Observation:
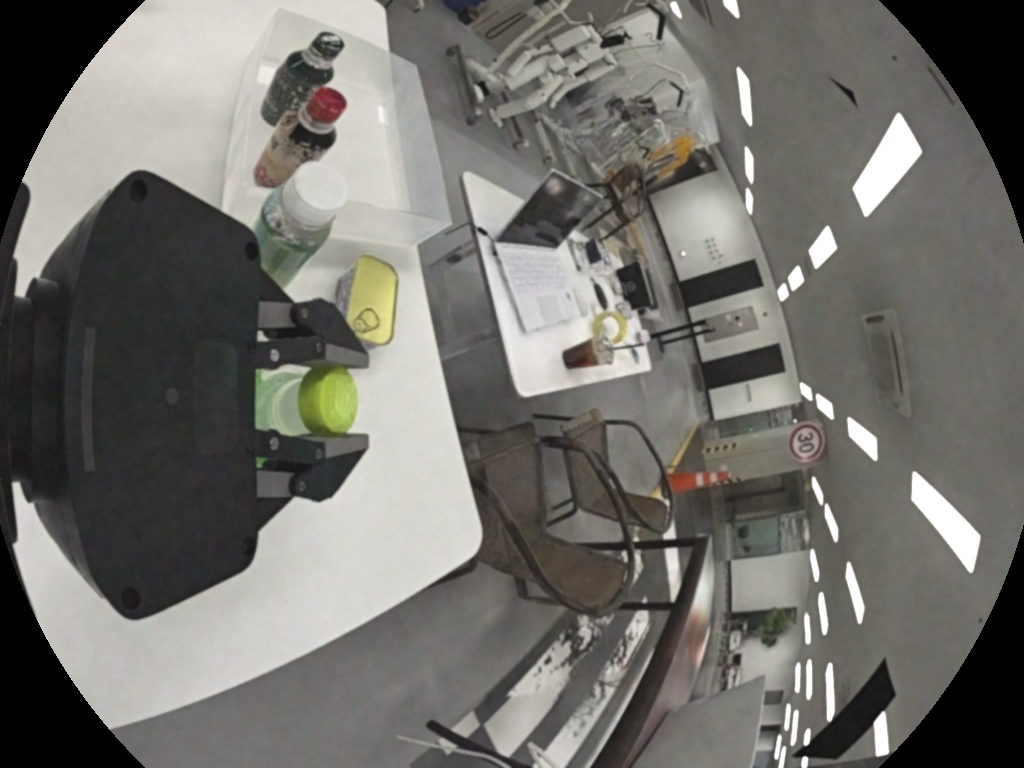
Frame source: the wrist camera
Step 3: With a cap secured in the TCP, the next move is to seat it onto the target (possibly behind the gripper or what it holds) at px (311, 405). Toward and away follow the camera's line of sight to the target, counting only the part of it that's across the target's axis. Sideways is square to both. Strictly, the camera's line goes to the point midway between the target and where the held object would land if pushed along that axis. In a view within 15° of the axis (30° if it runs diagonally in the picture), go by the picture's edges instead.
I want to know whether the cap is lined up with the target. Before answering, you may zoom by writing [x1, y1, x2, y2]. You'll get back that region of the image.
[250, 350, 360, 460]
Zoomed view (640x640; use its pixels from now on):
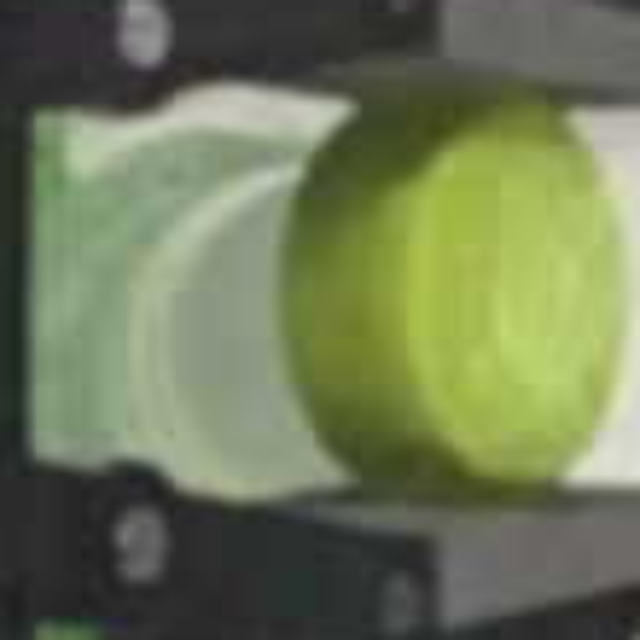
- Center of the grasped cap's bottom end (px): x=409, y=295
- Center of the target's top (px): x=357, y=325
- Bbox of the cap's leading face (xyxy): [276, 89, 525, 501]
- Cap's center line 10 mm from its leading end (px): x=512, y=294
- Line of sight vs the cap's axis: 51°
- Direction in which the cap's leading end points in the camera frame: [-0.99, 0.03, 0.15]
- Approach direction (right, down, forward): [-0.79, 0.21, 0.57]
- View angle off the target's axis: 24°
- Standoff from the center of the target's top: 11.8 mm
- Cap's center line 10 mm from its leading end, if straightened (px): x=462, y=270
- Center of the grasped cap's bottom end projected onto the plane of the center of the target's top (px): x=353, y=322

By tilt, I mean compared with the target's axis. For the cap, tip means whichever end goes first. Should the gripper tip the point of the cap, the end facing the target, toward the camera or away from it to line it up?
Away from it

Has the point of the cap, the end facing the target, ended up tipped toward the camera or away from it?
Toward the camera

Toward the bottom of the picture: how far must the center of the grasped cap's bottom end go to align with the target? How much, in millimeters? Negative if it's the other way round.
0.4
